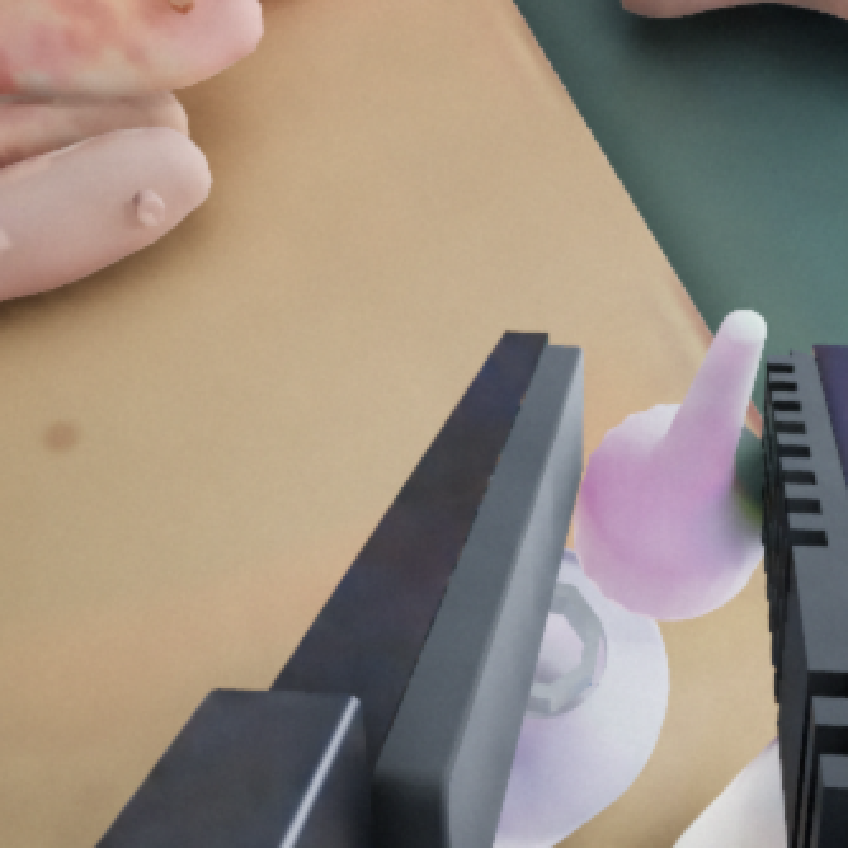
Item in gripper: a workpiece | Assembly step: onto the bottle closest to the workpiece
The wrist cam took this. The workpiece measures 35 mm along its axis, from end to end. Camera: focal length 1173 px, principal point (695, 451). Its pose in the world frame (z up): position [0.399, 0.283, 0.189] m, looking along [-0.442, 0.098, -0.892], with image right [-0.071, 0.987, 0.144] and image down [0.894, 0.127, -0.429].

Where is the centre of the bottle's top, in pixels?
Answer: (539, 636)
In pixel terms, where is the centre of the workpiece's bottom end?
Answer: (664, 534)
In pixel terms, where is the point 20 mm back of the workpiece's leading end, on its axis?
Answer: (700, 431)
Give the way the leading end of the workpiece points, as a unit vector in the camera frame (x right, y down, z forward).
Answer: [-0.16, 0.44, 0.88]
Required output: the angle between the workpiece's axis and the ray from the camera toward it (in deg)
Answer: 23.6°
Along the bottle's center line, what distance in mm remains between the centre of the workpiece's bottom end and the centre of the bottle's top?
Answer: 17.7 mm
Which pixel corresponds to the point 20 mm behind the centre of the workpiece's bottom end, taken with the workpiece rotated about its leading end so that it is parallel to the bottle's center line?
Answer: (697, 434)
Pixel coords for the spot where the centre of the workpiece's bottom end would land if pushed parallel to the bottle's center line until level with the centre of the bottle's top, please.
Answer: (643, 598)
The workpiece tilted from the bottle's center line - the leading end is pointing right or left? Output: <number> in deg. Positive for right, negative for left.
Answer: -0.5
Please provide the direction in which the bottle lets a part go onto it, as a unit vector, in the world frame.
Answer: [0.00, 0.00, -1.00]
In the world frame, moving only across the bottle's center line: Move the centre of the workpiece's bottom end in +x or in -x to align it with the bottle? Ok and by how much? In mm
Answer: +x, 5.2 mm
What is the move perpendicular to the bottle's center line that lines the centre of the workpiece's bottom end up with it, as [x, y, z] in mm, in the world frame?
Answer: [5.2, -10.0, 0.0]
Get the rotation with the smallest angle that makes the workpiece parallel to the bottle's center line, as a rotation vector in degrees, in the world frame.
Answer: [1, 1, 0]
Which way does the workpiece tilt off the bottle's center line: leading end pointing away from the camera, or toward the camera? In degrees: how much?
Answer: toward, 0.9°
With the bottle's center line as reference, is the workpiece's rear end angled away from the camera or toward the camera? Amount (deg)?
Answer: away, 0.9°
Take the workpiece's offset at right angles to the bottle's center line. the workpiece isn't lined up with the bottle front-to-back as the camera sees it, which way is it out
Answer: back, away from the camera
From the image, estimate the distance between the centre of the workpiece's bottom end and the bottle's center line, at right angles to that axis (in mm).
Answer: 11.3 mm
